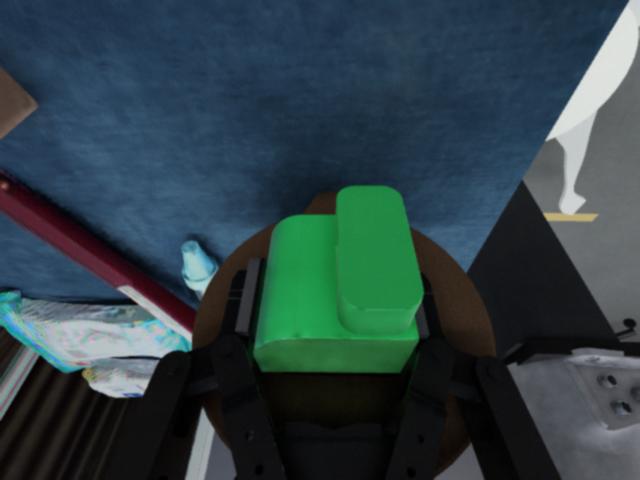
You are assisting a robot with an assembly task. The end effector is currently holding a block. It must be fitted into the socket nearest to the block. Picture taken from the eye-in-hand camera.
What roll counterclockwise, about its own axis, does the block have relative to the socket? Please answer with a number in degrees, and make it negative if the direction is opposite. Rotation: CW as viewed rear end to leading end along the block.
0.8

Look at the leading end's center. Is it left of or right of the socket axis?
Left

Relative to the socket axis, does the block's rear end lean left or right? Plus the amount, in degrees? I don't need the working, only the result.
Right, 0.2°
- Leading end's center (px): (330, 309)
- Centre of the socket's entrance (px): (340, 311)
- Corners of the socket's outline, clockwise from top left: (286, 261), (394, 262), (411, 377), (272, 374)
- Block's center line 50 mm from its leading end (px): (331, 247)
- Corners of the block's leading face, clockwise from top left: (276, 260), (383, 260), (400, 373), (261, 371)
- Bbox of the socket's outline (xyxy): [272, 261, 411, 377]
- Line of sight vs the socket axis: 26.5°
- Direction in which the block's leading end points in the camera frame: [0.02, 0.65, 0.76]
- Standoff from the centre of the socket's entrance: 2.1 mm
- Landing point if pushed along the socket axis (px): (329, 311)
